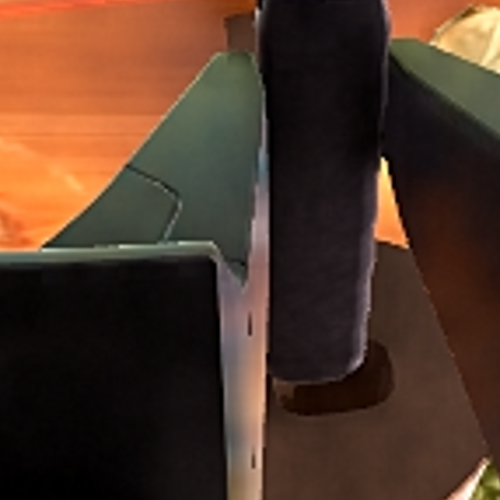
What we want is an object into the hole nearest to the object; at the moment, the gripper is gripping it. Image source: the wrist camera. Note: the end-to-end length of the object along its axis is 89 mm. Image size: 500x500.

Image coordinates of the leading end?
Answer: [310, 371]

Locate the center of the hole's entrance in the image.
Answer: [333, 376]

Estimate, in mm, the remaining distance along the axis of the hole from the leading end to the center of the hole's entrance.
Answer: 2.5 mm

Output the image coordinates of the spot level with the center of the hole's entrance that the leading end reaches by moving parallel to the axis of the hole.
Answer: [310, 379]

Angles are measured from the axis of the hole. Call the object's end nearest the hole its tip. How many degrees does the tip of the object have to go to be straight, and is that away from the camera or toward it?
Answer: 14°, away from the camera

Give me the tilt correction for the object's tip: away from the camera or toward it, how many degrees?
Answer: Away from the camera, 14°

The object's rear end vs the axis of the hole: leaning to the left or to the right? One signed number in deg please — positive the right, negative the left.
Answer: 0
